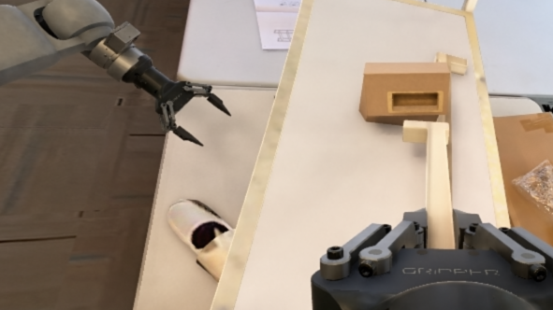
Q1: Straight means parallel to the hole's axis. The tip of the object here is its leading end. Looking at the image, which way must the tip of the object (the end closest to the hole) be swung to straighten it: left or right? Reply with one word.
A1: left

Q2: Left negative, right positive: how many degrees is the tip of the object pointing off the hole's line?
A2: 4°

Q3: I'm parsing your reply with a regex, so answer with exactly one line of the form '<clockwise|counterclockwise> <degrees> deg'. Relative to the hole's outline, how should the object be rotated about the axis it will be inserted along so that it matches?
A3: counterclockwise 3 deg

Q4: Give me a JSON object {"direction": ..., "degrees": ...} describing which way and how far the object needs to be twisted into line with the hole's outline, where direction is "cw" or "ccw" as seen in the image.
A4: {"direction": "ccw", "degrees": 3}

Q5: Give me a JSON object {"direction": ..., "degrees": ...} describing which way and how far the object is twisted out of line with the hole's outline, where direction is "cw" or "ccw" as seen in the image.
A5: {"direction": "cw", "degrees": 3}

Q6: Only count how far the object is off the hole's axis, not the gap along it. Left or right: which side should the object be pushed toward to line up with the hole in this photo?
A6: left

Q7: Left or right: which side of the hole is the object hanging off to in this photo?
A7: right

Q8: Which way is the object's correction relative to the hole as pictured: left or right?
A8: Left

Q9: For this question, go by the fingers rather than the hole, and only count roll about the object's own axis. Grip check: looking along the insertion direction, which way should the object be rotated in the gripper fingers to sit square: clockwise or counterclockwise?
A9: Counterclockwise

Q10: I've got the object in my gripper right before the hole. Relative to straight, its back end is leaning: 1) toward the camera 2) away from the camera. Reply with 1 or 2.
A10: 1

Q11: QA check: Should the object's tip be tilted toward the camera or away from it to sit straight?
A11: The tip should be tilted 4° toward the camera.

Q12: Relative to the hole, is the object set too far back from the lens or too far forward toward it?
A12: Too far back from the lens, 22 mm.

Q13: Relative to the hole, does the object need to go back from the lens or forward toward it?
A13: Forward toward the lens, 22 mm.

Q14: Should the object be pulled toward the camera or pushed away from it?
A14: pulled
